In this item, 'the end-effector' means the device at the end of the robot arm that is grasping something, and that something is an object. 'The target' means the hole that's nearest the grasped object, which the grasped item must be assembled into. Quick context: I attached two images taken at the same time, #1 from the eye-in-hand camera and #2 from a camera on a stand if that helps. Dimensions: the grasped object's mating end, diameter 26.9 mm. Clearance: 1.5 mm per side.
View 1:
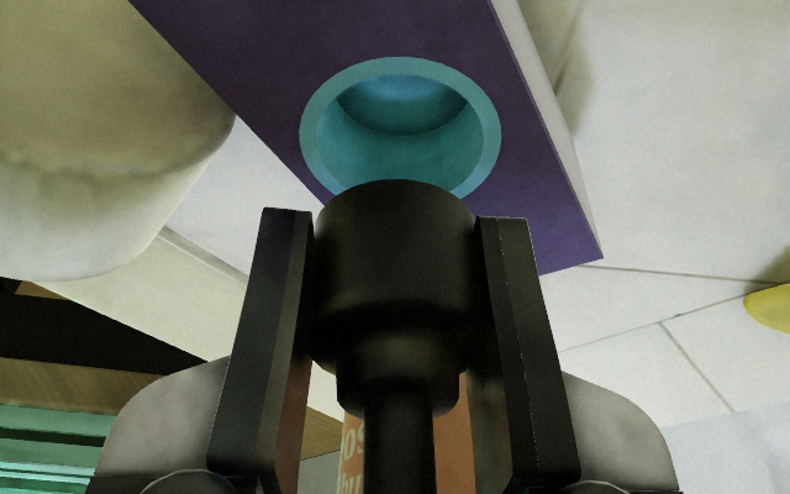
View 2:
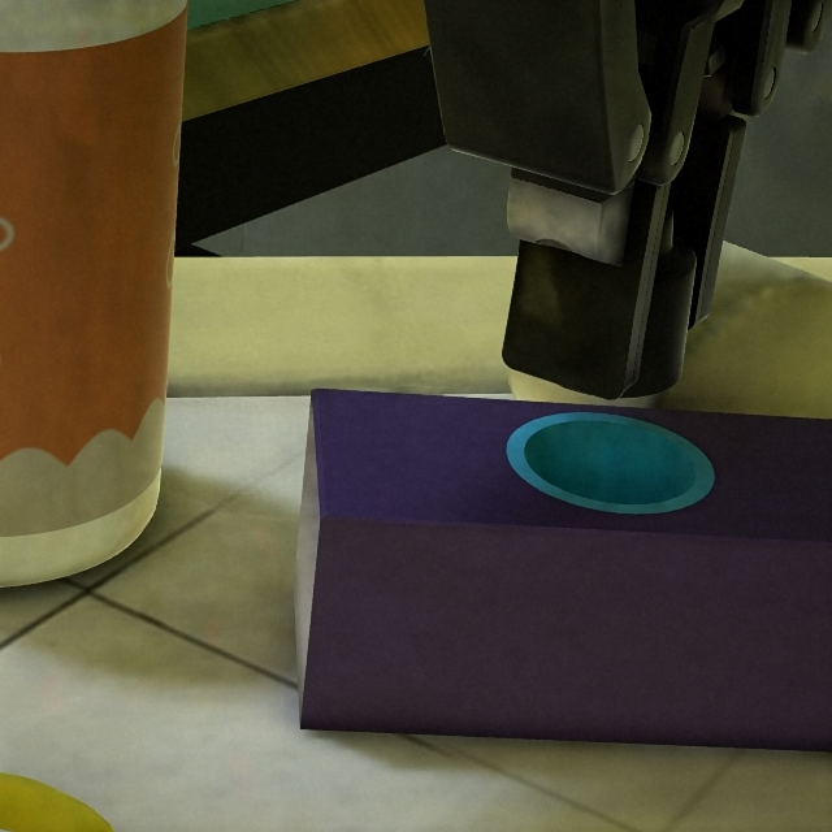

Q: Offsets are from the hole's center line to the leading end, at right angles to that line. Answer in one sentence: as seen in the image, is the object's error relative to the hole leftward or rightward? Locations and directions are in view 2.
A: Its error is leftward.
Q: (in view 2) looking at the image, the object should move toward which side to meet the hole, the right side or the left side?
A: the right side
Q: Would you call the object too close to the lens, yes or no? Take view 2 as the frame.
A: No
